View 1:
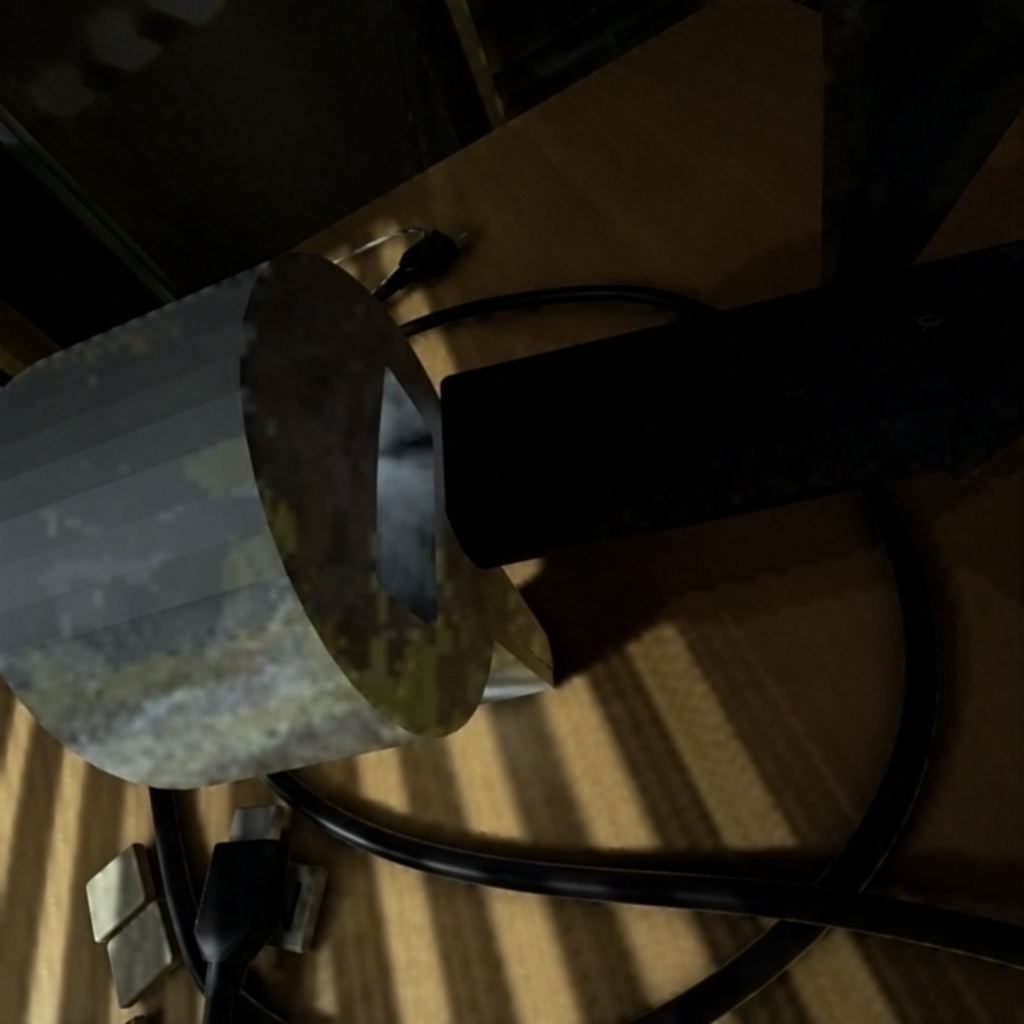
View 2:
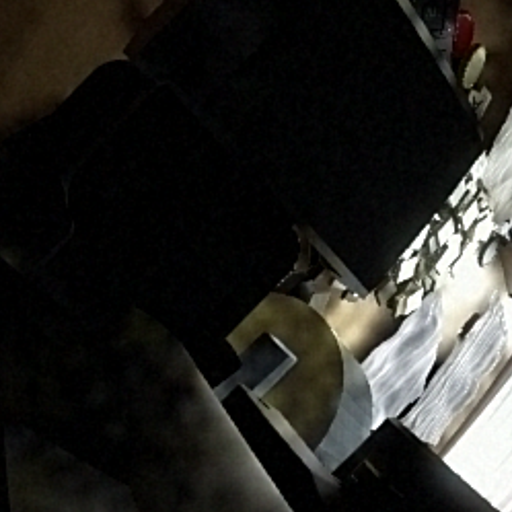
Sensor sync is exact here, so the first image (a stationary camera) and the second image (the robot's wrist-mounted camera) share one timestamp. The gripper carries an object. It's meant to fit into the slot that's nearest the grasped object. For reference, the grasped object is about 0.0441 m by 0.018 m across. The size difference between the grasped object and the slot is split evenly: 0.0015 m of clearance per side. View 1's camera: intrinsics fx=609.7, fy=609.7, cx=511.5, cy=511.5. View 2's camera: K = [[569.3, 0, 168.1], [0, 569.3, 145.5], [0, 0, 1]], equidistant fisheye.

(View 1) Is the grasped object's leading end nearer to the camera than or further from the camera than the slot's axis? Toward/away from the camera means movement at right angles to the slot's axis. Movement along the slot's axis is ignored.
Further
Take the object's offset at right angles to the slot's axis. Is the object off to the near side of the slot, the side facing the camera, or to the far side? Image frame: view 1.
far
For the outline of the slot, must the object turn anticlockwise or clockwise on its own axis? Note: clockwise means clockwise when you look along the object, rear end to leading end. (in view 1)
Anticlockwise
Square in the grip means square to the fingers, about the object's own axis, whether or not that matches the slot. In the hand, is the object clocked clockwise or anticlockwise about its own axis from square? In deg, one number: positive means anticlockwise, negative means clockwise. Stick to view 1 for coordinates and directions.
-9
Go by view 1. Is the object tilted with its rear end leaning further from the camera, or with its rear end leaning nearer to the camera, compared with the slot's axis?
Further
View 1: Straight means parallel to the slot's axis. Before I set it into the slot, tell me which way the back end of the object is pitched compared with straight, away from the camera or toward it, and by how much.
Away from the camera by 9°
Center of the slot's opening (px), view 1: (408, 490)
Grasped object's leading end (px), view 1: (452, 469)
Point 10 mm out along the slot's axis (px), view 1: (460, 474)
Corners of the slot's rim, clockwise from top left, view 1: (382, 360), (432, 431), (437, 636), (372, 580)
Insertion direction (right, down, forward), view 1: [-0.94, 0.27, 0.22]
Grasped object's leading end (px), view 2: (193, 385)
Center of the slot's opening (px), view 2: (237, 386)
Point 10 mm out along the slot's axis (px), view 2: (225, 378)
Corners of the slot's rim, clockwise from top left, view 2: (178, 408), (267, 328), (299, 361), (204, 446)
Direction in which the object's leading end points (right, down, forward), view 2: [0.62, 0.66, 0.43]
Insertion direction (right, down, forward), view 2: [0.52, 0.64, 0.57]
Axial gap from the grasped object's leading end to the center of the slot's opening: 3.7 mm
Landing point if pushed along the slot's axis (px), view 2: (198, 389)
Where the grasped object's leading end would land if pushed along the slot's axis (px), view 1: (435, 474)
